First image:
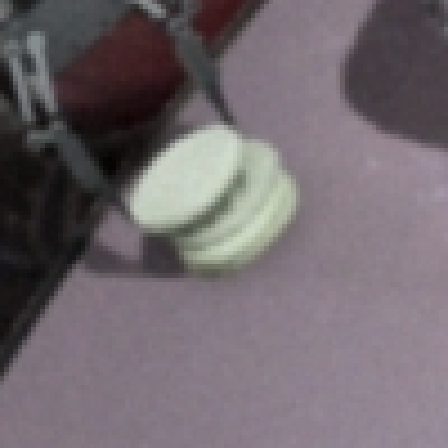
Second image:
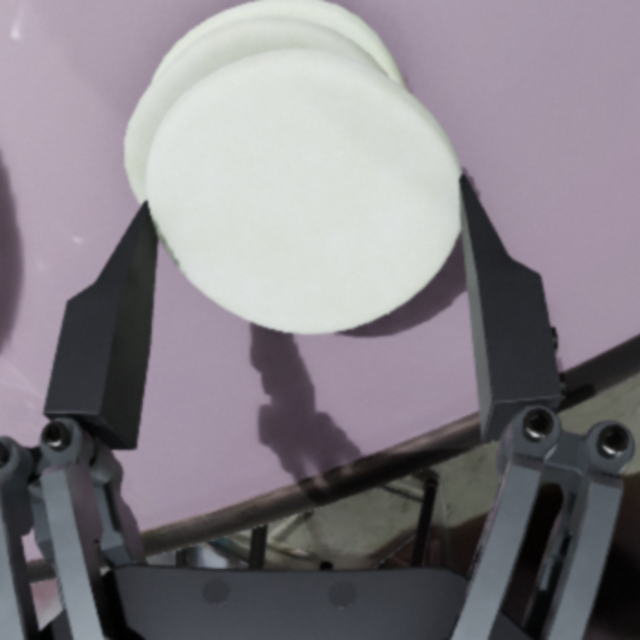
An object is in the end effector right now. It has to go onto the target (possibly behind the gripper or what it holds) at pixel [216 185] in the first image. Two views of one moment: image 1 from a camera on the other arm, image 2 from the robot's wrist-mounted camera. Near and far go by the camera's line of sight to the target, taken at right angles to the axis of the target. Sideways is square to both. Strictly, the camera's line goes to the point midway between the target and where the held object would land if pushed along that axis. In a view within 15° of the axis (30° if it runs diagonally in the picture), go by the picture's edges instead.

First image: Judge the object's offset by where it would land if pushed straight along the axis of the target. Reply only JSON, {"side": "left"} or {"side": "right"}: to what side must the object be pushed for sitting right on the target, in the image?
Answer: {"side": "right"}

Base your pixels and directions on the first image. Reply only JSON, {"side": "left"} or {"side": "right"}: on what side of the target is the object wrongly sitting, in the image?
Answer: {"side": "left"}

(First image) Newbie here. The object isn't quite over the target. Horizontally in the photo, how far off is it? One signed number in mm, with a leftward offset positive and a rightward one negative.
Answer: +11.6 mm

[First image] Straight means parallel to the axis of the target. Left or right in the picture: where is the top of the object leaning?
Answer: Left

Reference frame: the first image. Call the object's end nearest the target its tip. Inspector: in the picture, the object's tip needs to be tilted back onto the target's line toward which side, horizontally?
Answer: Left

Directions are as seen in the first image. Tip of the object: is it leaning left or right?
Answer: Right.
